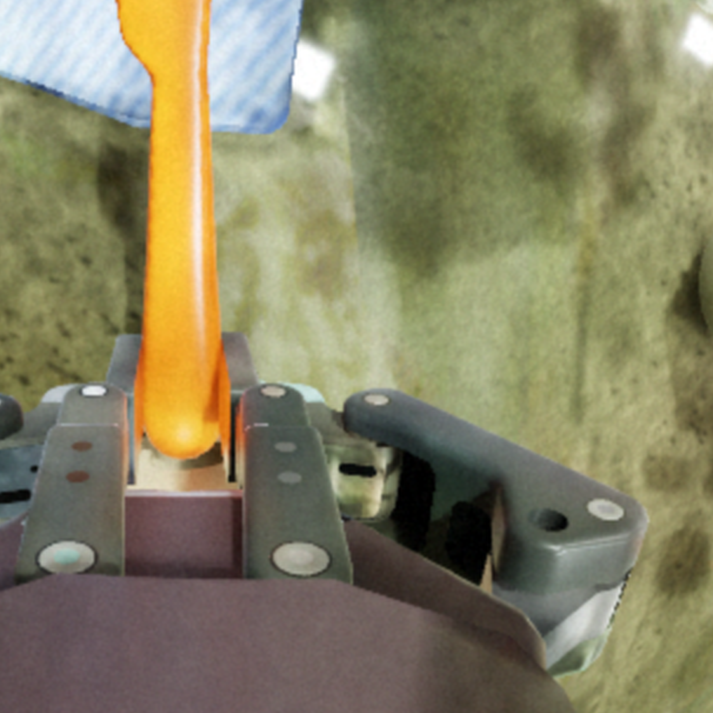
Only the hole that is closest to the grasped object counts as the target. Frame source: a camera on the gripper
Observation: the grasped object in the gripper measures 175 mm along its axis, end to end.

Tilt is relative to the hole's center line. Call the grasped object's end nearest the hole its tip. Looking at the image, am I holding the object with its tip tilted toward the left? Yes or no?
Yes

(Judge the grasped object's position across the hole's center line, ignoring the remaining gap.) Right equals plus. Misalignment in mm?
-1.7 mm

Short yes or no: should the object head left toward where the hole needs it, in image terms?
No

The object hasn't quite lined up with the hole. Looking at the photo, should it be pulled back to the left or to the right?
It should be pulled back to the right.

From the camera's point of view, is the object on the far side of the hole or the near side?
The near side

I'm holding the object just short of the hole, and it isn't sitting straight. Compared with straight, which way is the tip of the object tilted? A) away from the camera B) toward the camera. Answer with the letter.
A

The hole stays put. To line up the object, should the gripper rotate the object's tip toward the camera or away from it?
Rotate the tip 2° toward the camera.
